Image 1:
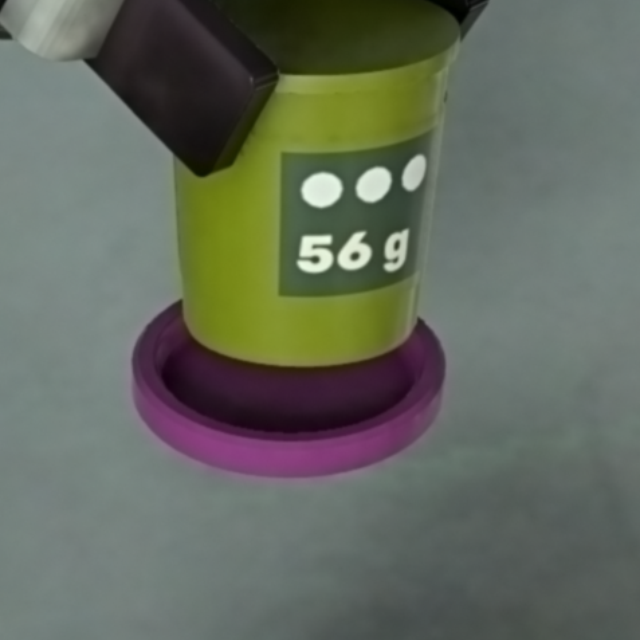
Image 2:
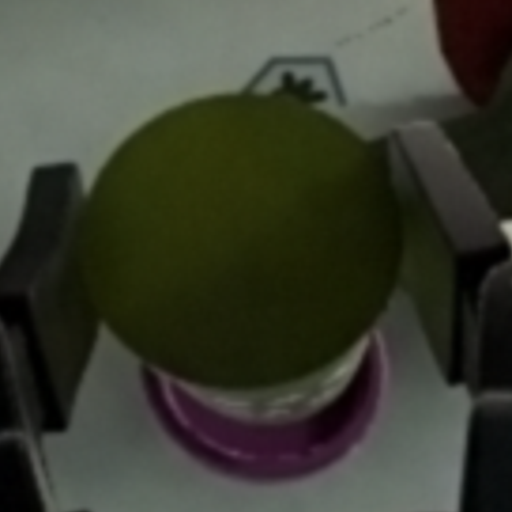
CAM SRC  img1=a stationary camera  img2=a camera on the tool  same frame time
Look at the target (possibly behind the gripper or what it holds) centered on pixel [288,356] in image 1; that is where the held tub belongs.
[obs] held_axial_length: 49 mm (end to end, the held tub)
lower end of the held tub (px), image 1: [300, 324]
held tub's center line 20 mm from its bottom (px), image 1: [301, 207]
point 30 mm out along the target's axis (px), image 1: [290, 197]
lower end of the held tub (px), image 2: [267, 333]
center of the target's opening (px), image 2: [264, 358]
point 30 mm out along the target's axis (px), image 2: [283, 286]
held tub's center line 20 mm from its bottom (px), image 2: [262, 298]
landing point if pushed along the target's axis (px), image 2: [263, 348]
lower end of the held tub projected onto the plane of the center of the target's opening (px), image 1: [299, 360]
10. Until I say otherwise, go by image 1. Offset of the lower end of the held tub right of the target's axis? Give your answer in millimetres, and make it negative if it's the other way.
2
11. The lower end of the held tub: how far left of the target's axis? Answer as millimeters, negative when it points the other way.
-2
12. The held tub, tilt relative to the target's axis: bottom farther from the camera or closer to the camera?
closer
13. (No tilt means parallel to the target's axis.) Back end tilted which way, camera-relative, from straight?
Away from the camera.
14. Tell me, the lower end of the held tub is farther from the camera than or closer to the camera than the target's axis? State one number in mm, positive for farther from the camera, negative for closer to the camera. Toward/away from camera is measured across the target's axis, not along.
-1
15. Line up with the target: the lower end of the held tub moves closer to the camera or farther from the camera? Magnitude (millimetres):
1 mm farther
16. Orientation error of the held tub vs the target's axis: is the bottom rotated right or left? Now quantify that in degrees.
0.0 deg
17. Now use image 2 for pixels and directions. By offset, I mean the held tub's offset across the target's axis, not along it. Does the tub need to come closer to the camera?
Yes.
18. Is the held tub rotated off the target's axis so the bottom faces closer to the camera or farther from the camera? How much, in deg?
10.0 deg farther
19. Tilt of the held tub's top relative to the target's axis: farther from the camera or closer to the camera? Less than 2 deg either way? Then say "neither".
closer
